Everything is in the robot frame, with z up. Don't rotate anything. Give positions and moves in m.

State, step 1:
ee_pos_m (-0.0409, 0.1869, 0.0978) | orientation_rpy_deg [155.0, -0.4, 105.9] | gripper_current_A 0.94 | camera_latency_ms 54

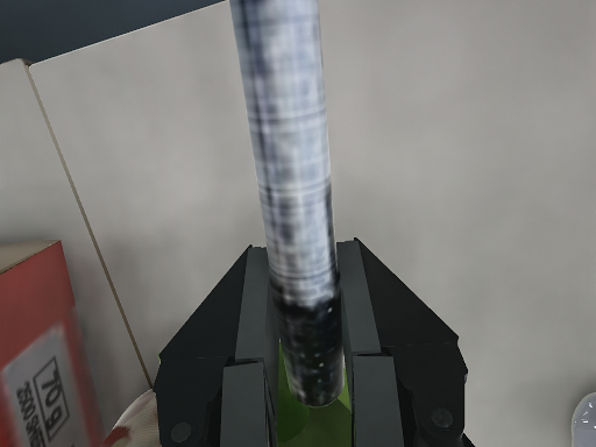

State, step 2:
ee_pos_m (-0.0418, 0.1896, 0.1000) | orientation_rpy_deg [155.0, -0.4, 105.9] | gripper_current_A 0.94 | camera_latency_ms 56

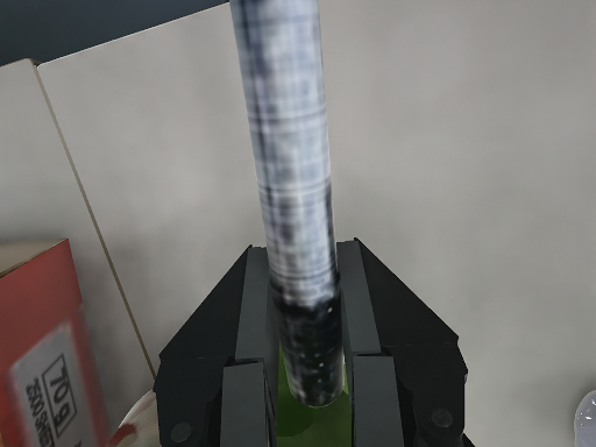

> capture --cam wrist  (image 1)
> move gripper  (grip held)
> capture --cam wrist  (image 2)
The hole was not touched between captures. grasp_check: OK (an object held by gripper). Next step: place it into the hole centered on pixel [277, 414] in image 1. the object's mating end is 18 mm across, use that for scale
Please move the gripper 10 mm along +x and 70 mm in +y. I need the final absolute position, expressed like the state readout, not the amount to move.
(-0.0318, 0.2596, 0.1000)
